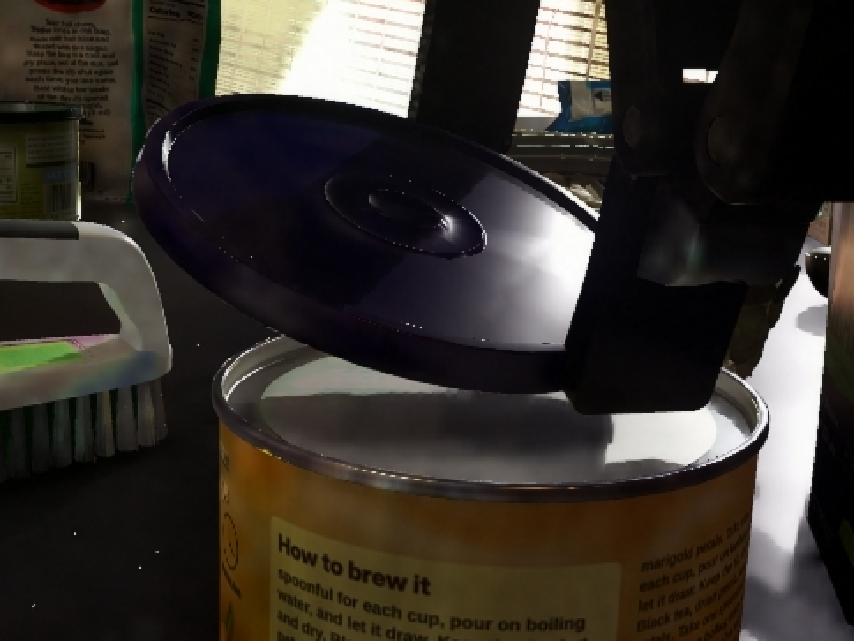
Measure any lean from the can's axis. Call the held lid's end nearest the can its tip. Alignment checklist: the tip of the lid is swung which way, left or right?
left

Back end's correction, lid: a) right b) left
b

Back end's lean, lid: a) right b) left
a

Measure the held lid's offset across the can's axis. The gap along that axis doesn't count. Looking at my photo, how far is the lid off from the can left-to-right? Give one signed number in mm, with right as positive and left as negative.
-16.0 mm

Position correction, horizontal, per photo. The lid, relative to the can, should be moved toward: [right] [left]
Right

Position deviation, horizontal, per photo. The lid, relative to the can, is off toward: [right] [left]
Left

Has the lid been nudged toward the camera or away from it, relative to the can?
Away from it

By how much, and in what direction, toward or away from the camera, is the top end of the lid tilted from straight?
14° toward the camera
